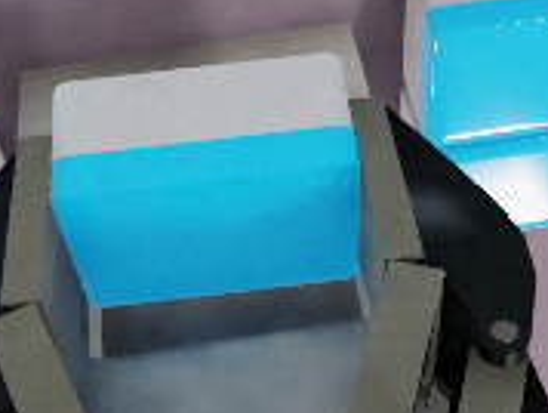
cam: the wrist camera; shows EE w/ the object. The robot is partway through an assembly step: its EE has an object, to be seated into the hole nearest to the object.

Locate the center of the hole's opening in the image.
(223, 277)
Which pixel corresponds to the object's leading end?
(219, 238)
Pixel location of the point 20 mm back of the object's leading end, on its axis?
(209, 177)
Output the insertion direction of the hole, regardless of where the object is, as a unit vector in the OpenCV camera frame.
[0.09, 0.65, 0.75]
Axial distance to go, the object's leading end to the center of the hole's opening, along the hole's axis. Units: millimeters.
2.3 mm
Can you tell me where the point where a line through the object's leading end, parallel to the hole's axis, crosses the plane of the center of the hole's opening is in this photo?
(220, 245)
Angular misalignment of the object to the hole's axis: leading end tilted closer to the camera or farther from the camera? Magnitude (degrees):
4° farther
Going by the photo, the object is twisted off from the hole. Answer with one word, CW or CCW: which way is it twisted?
CW
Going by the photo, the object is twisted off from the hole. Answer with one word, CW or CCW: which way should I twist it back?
CCW
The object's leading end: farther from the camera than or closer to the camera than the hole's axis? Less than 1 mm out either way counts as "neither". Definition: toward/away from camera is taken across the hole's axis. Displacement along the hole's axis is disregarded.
Farther
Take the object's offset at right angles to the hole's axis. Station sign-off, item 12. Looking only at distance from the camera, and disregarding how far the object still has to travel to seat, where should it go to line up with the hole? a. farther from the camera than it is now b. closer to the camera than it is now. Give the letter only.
b
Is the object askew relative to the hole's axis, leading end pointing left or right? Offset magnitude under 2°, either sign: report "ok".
ok
